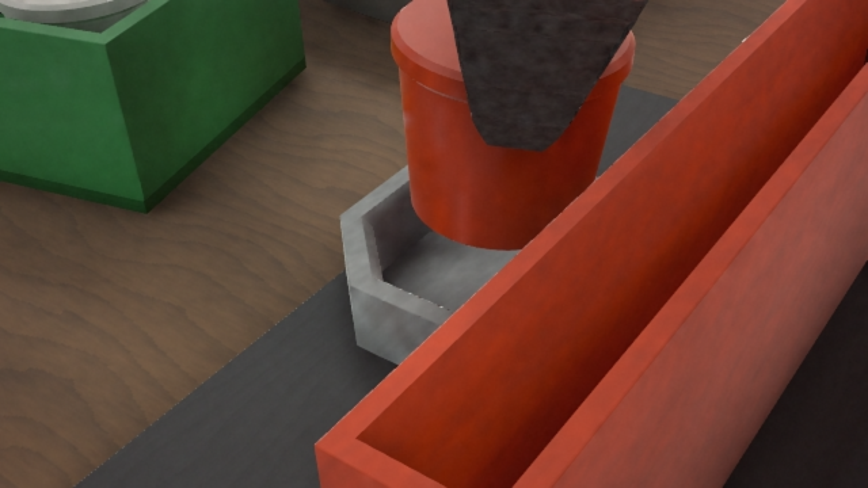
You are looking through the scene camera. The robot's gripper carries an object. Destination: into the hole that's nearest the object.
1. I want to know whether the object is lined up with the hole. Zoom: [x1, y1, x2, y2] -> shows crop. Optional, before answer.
[270, 10, 740, 480]
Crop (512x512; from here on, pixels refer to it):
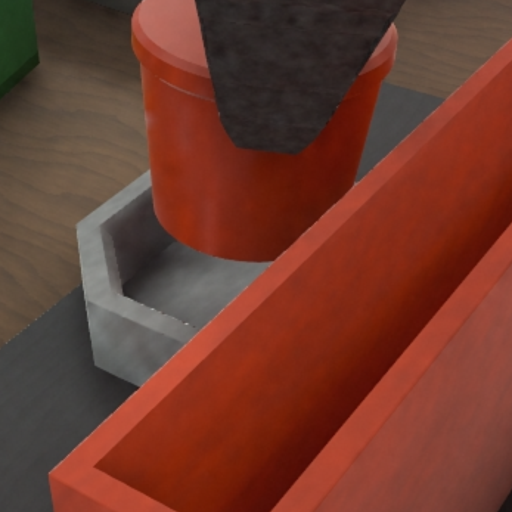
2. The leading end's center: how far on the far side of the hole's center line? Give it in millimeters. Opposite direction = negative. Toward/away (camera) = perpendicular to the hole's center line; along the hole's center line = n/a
0
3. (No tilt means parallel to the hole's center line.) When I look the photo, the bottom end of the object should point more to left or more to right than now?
right
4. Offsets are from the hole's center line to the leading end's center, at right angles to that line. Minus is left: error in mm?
2 mm
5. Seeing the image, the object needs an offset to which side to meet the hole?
The left
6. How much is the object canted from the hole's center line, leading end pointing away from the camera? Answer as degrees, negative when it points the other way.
0
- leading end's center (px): (248, 206)
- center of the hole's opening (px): (238, 239)
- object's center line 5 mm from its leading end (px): (250, 181)
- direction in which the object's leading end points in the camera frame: [-0.03, 0.81, 0.59]
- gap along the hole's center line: 6 mm
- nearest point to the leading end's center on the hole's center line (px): (238, 208)
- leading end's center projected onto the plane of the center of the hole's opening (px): (248, 238)
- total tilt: 4°
